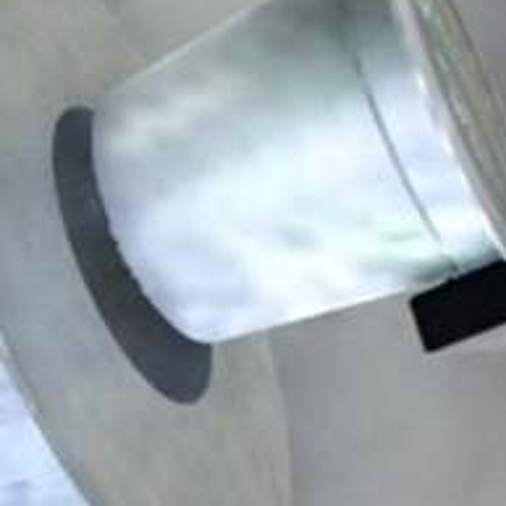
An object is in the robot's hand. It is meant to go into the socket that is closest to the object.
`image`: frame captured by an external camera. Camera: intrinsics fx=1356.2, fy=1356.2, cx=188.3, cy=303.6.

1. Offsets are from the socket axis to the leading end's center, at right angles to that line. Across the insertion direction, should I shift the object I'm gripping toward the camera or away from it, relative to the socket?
I should shift it toward the camera.

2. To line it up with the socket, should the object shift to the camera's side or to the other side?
the camera's side

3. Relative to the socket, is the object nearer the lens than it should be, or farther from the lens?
Farther

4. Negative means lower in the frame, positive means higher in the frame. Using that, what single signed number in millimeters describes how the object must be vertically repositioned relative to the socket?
-3.1 mm

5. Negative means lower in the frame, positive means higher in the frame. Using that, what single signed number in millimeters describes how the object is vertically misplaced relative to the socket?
+3.1 mm

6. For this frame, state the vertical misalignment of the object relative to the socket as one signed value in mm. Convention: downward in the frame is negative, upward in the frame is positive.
+3.1 mm

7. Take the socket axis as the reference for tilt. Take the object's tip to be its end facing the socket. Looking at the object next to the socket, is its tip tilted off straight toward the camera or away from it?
Its tip is tilted off away from the camera.

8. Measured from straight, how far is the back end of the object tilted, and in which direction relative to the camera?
4°, toward the camera
